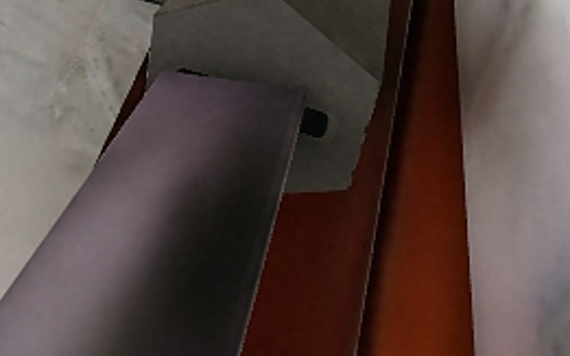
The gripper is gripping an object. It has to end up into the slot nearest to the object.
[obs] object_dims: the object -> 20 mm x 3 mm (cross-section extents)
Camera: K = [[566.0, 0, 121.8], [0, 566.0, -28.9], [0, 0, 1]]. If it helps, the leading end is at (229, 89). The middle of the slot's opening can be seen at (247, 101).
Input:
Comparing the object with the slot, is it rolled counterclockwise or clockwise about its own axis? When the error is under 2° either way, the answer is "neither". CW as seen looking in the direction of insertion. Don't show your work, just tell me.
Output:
Counterclockwise
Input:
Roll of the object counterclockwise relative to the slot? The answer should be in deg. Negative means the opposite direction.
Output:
+10.6
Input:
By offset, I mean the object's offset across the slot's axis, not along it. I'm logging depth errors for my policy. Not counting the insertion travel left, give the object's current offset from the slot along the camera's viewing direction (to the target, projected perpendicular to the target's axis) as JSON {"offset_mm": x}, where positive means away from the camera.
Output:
{"offset_mm": -1.4}
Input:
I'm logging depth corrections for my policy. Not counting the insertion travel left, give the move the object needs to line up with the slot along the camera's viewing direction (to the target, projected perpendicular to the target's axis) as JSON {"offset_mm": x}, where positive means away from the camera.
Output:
{"offset_mm": 1.4}
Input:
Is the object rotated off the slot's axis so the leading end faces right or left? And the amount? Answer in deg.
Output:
Left, 1.4°
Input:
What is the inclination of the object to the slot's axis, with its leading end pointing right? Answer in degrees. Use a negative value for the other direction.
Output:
-1.4
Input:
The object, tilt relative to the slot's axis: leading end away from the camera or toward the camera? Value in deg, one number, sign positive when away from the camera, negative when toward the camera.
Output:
-0.8
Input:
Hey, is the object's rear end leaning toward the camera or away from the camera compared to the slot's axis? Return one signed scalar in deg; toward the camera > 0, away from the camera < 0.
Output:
-0.8
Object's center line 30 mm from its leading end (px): (144, 263)
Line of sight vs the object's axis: 35.9°
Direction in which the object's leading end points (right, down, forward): [0.42, -0.36, 0.84]
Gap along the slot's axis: 1.4 mm
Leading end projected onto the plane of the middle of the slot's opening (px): (231, 83)
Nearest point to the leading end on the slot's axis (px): (244, 107)
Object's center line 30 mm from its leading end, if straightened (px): (138, 256)
